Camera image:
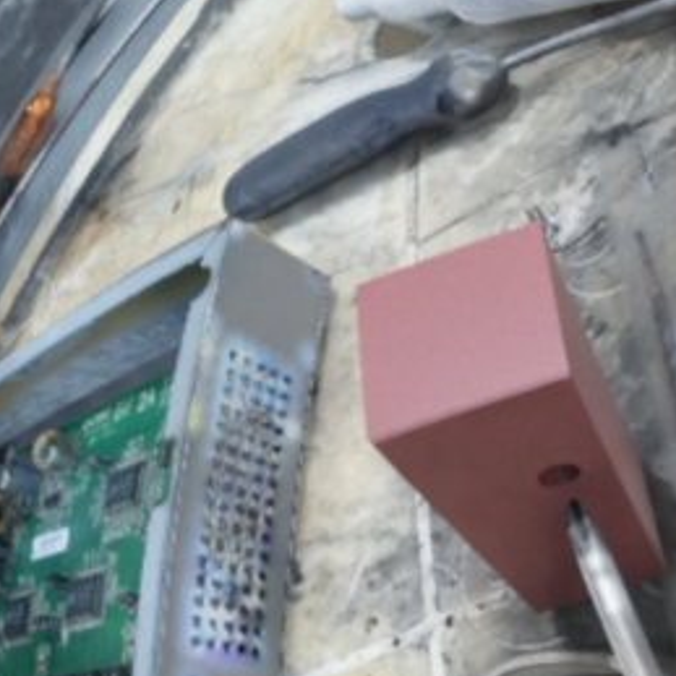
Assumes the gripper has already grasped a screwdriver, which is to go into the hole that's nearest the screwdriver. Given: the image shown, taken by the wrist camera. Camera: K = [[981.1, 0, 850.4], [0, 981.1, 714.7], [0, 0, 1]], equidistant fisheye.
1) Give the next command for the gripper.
Tilt the screwdriver's rear end 8 deg left, pivoting on its leading end. Shift the screwdriver 1.1 mm left and 7.3 mm towards the camera. Then guide it straight in.
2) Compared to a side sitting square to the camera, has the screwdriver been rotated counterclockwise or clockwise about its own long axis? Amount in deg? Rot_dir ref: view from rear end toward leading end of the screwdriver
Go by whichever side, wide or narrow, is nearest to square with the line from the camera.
Can't tell exactly from this view: probably between 7 deg clockwise and 32 deg counterclockwise. A closer look or another angle would help.
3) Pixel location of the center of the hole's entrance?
[559, 475]
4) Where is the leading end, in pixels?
[571, 500]
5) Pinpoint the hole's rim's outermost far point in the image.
[561, 485]
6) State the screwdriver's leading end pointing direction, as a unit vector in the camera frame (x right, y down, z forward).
[-0.42, -0.89, 0.16]
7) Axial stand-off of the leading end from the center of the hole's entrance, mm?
1.1 mm
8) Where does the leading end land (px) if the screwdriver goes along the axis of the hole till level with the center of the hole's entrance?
[570, 494]
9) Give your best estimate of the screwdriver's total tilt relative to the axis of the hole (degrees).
8 deg
